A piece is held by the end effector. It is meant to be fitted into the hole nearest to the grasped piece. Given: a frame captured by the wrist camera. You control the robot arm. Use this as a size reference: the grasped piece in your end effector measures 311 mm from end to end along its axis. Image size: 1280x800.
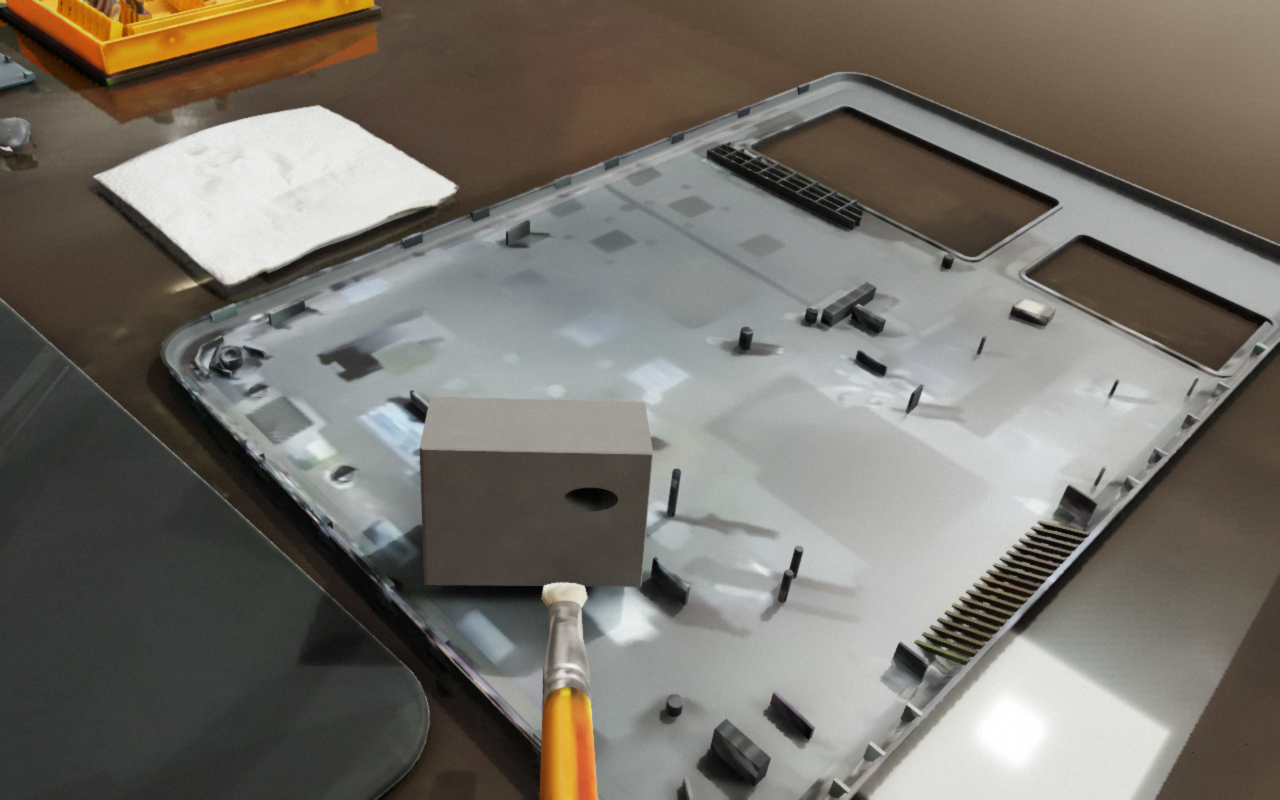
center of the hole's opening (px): [590, 499]
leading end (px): [564, 583]
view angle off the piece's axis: 29.7 degrees
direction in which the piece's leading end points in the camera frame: [-0.08, -0.34, 0.94]
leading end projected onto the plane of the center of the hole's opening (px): [563, 517]
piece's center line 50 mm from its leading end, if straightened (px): [567, 760]
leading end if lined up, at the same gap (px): [594, 564]
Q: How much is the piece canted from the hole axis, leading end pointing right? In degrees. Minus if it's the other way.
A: -0.3
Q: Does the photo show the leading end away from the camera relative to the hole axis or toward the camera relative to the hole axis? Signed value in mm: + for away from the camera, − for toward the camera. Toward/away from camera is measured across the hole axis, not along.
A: 4.8
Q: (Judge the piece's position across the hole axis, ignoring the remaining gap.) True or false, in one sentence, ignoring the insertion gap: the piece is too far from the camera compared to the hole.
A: True, it is too far from the camera.
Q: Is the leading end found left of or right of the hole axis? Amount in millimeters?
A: left, 6.8 mm
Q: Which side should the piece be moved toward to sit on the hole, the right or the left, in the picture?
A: right
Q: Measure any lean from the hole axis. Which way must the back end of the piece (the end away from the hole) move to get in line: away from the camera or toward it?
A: Away from the camera
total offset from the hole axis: 8.3 mm
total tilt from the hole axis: 8.5 degrees
